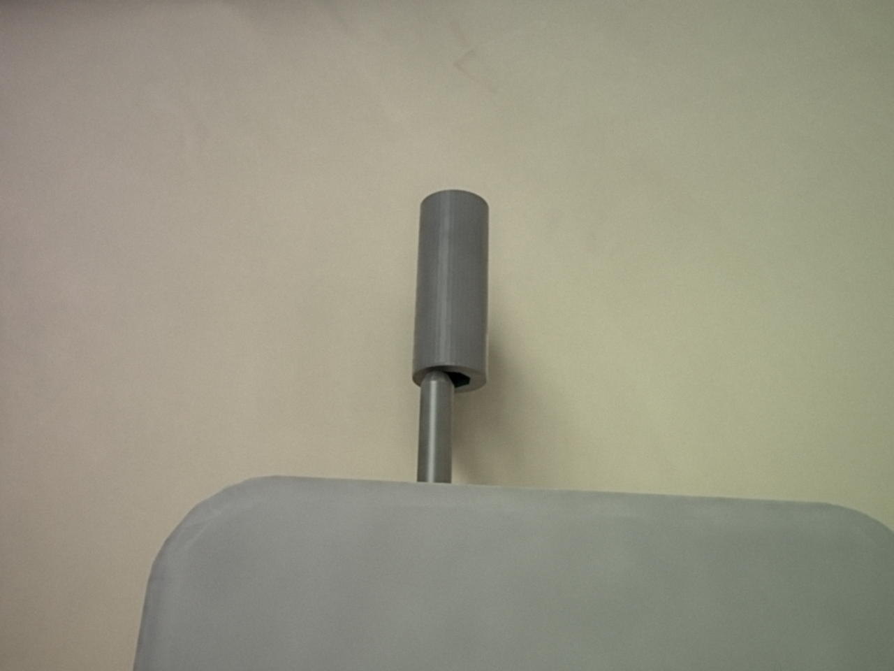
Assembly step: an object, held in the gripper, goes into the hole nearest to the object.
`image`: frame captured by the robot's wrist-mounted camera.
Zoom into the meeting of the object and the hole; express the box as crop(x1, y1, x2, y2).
crop(320, 320, 510, 510)
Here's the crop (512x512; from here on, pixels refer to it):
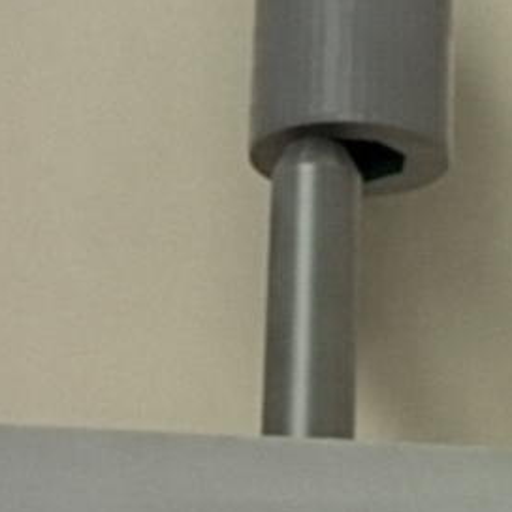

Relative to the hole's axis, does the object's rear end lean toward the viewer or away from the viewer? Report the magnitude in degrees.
0.0 degrees

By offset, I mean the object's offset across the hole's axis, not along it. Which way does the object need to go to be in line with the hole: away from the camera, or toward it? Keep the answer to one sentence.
It needs to go away from the camera.

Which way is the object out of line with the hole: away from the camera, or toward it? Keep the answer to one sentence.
It is out of line toward the camera.
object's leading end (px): [316, 145]
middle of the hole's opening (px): [349, 160]
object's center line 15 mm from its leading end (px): [310, 325]
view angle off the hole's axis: 67.7 degrees
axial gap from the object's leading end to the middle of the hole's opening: 0.0003 m
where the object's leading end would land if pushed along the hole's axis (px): [316, 141]
